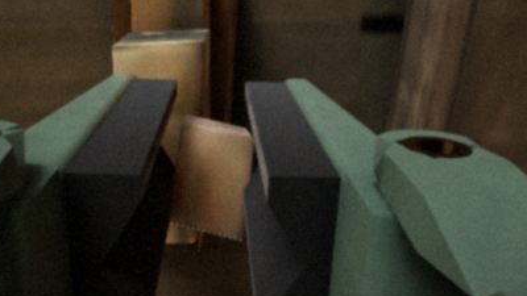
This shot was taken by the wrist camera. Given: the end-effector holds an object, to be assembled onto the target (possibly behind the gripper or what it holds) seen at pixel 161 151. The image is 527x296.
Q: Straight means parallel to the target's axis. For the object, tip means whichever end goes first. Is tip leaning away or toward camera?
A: away

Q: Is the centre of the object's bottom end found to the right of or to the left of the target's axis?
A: right

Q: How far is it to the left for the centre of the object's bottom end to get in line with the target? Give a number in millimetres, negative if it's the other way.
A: 11.3

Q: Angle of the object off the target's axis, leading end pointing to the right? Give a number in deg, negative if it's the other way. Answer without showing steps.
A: 0.0
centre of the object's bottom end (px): (212, 169)
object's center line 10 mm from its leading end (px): (212, 179)
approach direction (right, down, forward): [0.01, -0.36, 0.93]
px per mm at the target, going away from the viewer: 4.3
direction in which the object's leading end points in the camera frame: [-0.07, -0.15, 0.99]
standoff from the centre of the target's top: 4.3 mm
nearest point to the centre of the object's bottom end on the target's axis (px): (157, 158)
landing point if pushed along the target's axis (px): (214, 160)
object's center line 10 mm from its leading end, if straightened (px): (208, 190)
